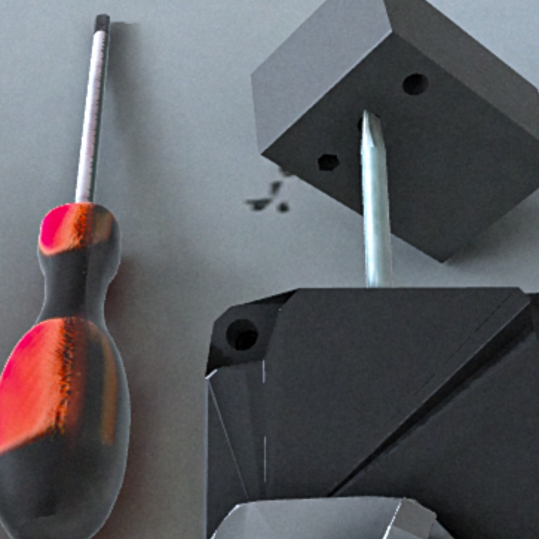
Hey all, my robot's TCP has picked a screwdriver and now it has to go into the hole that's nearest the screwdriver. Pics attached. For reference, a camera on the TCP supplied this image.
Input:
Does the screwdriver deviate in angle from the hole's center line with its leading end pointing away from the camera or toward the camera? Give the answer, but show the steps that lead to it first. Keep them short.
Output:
Leading end at [371, 115]
30 mm back along its center line: [376, 213]
If it were straight, that would be at [391, 196]
The difference has a component of 14.6 px away from the camera
At about 3.09 px/mm, that's 14.6 / 3.09 = 4.7 mm
Its back end leans asin(4.7 / 30) = 9° that way, so its leading end points toward the camera
Answer: Toward
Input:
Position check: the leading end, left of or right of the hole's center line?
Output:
Right
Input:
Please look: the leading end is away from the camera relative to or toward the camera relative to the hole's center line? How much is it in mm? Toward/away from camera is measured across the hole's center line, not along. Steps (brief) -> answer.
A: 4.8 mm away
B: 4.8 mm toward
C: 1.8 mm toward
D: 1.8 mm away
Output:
Leading end at [371, 115], hole at [370, 124]
Gap along the axis ≈ 2.2 mm
Pushed straight in, it lands at [370, 109]
Its miss has a component of 14.5 px toward the camera
Scale that way ≈ 3.04 px/mm
Offset = 14.5 / 3.04 = 4.8 mm
Answer: B
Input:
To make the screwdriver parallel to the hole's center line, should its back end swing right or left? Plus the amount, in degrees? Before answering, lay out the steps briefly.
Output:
Leading end at [371, 115]
30 mm back along its center line: [376, 213]
If it were straight, that would be at [391, 196]
The difference has a component of 18.3 px left
At about 4.34 px/mm, that's 18.3 / 4.34 = 4.2 mm
Its back end leans asin(4.2 / 30) = 8° that way, so its leading end points right
Answer: Right, 8°
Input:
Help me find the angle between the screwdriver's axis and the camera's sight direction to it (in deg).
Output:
49°
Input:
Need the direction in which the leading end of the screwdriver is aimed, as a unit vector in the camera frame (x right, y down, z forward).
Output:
[-0.03, -0.78, 0.62]
